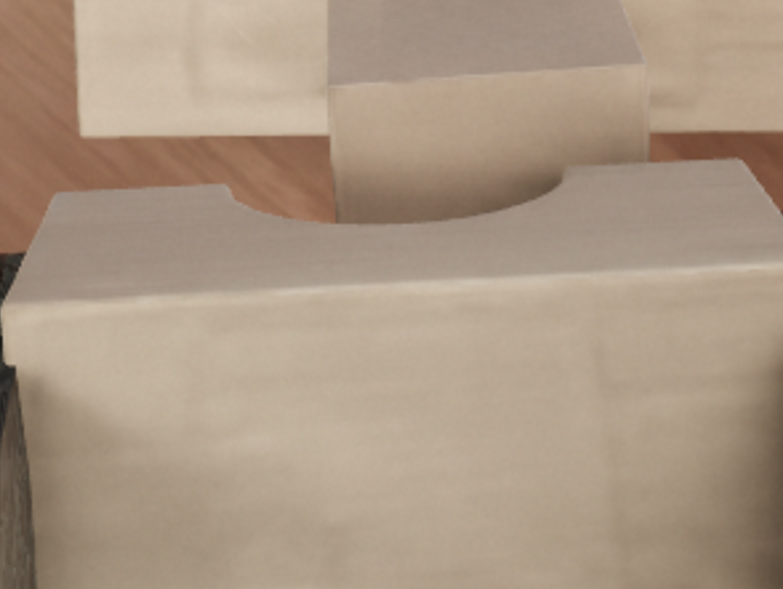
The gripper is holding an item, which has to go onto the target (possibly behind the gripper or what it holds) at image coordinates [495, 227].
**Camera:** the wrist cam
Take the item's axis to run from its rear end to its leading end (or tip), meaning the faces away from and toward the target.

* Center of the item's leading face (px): [406, 329]
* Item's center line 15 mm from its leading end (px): [412, 397]
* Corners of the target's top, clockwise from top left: [321, 85], [651, 61], [659, 362], [346, 385]
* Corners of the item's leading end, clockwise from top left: [51, 190], [743, 154], [746, 461], [75, 500]
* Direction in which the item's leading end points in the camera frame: [-0.04, -0.19, 0.98]
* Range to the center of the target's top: 18.1 cm
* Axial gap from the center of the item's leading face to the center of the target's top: 5.8 mm
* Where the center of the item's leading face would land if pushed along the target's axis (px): [404, 298]
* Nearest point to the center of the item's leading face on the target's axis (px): [500, 256]
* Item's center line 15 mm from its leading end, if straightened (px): [412, 418]

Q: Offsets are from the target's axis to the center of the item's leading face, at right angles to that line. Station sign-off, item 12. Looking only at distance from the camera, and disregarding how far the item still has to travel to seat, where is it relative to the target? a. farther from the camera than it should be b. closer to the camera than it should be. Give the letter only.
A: a

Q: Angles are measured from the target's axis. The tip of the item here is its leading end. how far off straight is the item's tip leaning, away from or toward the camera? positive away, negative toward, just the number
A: +7.3°

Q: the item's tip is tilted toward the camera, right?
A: no

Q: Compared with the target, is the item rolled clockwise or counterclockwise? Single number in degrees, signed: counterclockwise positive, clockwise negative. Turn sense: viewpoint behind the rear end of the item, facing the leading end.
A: -1.5

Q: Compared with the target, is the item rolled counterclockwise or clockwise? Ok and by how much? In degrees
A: 1.5 degrees clockwise
